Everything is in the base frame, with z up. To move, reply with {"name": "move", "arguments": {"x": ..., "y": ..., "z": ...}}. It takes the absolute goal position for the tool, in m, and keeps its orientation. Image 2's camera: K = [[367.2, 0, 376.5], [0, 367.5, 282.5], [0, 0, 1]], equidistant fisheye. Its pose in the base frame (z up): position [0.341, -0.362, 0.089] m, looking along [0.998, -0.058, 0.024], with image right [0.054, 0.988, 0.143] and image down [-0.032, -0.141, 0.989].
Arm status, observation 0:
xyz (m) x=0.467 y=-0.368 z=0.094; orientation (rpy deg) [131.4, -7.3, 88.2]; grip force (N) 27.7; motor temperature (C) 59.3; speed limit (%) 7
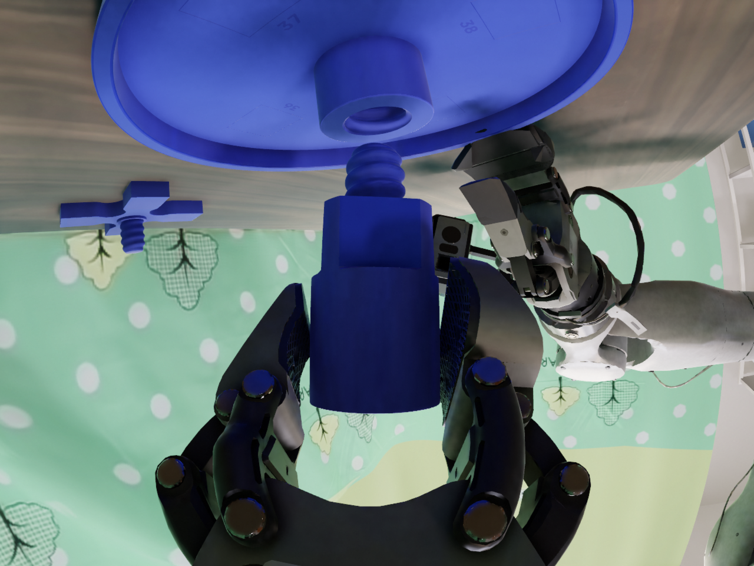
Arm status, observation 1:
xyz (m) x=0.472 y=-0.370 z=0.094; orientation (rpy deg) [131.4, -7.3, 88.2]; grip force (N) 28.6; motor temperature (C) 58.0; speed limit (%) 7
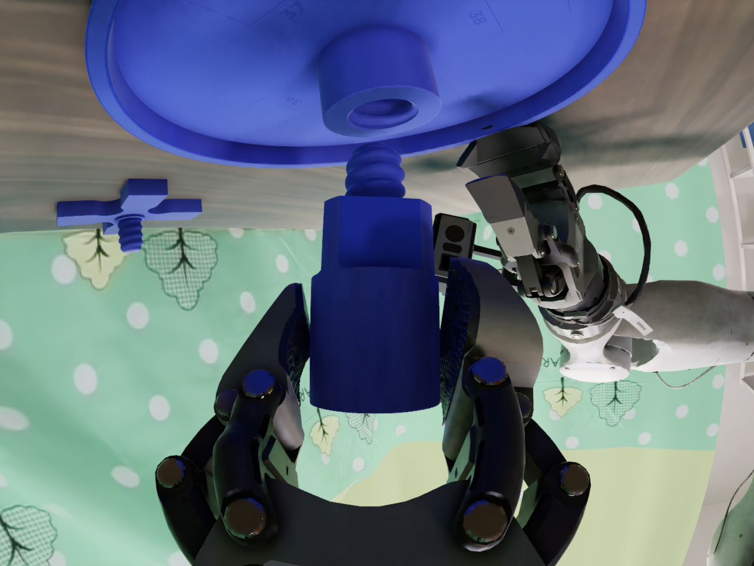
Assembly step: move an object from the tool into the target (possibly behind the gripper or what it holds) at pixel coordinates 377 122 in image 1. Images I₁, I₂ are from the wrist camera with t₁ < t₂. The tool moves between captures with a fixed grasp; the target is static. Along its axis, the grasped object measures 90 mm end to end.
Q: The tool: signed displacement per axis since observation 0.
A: x=0.005 y=-0.002 z=0.000
